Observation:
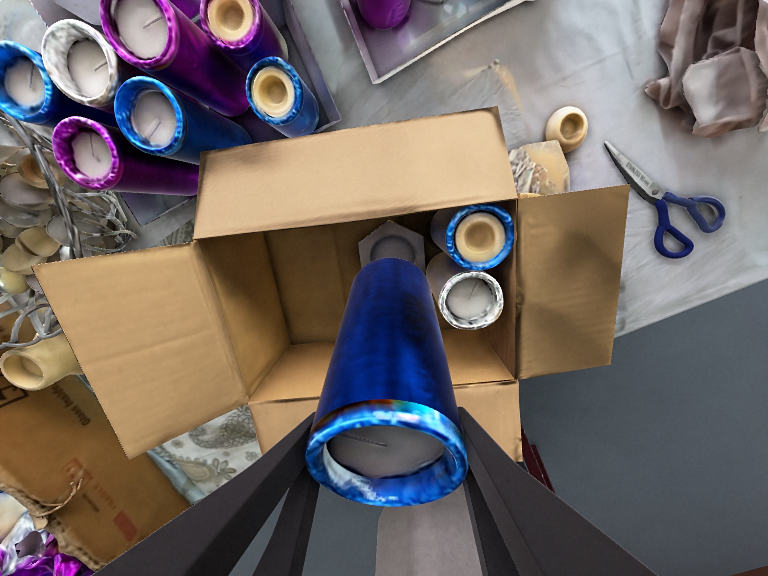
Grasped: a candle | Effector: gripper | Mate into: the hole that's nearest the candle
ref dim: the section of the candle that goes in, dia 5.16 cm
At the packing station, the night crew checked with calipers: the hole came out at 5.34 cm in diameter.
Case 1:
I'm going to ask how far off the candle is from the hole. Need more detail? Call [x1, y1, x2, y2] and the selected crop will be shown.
[120, 120, 540, 540]
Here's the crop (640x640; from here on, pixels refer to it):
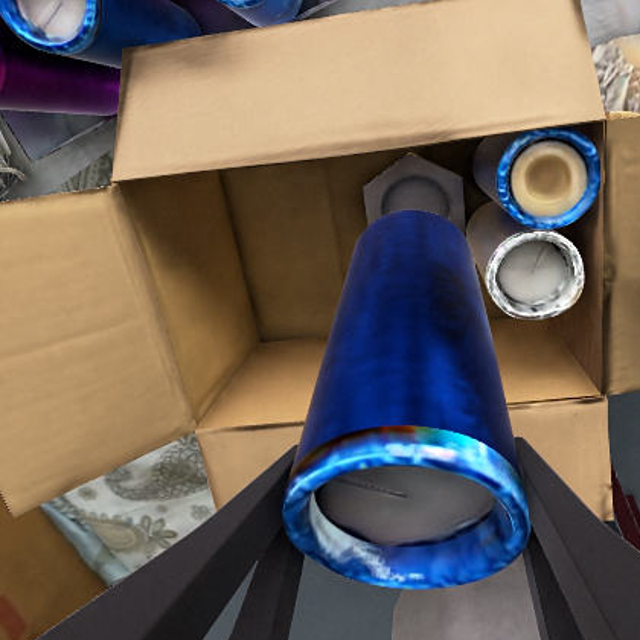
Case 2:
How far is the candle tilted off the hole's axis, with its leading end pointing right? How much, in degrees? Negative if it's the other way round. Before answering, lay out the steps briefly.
Leading end at (412, 263)
50 mm back along its center line: (410, 340)
If it were straight, that would be at (410, 310)
The difference has a component of 0.5 px right
At about 3.12 px/mm, that's 0.5 / 3.12 = 0.2 mm
Its back end leans asin(0.2 / 50) = 0° that way
So: 0
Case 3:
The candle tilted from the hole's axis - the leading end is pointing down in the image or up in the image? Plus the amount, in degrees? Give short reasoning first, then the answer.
Leading end at (412, 263)
50 mm back along its center line: (410, 340)
If it were straight, that would be at (410, 310)
The difference has a component of 31.5 px down in the image
At about 2.85 px/mm, that's 31.5 / 2.85 = 11.1 mm
Its back end leans asin(11.1 / 50) = 13° that way, so its leading end points up in the image
So: up, 13°
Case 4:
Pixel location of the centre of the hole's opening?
(414, 211)
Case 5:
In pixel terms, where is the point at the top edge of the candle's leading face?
(412, 208)
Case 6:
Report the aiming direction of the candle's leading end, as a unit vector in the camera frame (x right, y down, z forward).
[0.03, -0.49, 0.87]
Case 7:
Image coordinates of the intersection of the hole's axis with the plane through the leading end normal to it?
(412, 265)
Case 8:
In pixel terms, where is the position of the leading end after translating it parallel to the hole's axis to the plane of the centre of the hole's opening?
(414, 210)
